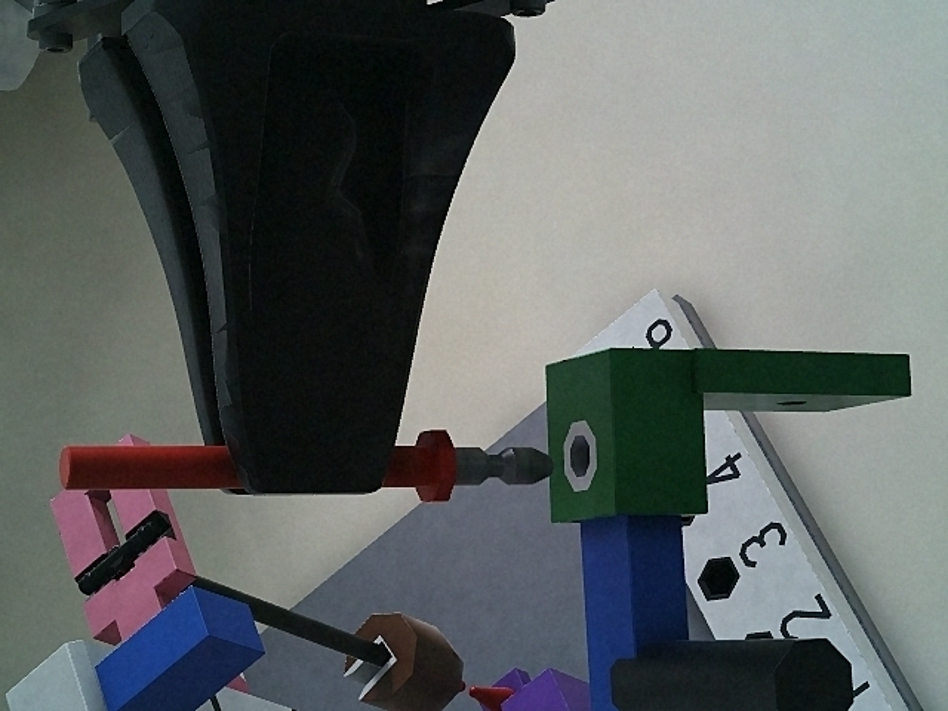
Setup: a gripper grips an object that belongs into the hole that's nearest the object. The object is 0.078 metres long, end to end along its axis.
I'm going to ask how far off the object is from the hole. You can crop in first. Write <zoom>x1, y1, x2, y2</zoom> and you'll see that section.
<zoom>390, 300, 680, 590</zoom>
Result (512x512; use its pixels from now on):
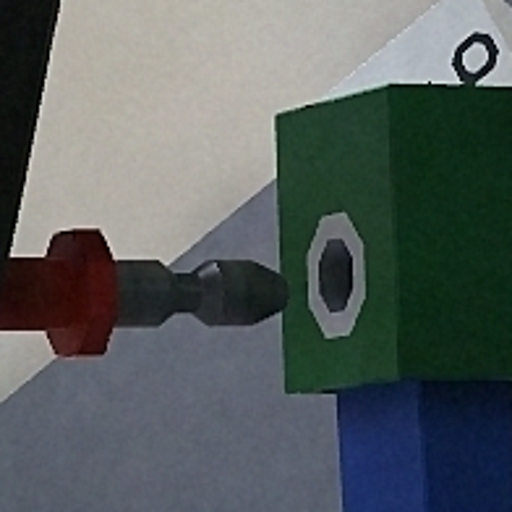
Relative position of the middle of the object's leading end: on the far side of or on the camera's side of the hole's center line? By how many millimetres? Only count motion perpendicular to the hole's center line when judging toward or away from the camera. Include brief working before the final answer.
Leading end at [284, 292], hole at [336, 275]
Gap along the axis ≈ 5.2 mm
Pushed straight in, it lands at [336, 293]
Its miss has a component of 0.5 px away from the camera
Scale that way ≈ 5.1 px/mm
Offset = 0.5 / 5.1 = 0.1 mm
Answer: 0.1 mm to the far side
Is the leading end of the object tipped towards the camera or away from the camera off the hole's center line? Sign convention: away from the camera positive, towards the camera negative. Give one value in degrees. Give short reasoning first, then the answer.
Leading end at [284, 292]
20 mm back along its center line: [78, 293]
If it were straight, that would be at [79, 291]
The difference has a component of 1.3 px away from the camera
At about 4.6 px/mm, that's 1.3 / 4.6 = 0.3 mm
Its back end leans asin(0.3 / 20) = 1° that way, so its leading end points towards the camera
Answer: -1
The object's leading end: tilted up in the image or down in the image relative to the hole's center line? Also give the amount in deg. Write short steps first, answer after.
Leading end at [284, 292]
20 mm back along its center line: [78, 293]
If it were straight, that would be at [79, 291]
The difference has a component of 2.2 px down in the image
At about 11.49 px/mm, that's 2.2 / 11.49 = 0.2 mm
Its back end leans asin(0.2 / 20) = 1° that way, so its leading end points up in the image
Answer: 1 degree up
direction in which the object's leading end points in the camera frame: [0.91, 0.02, 0.41]
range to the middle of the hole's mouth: 37.2 cm
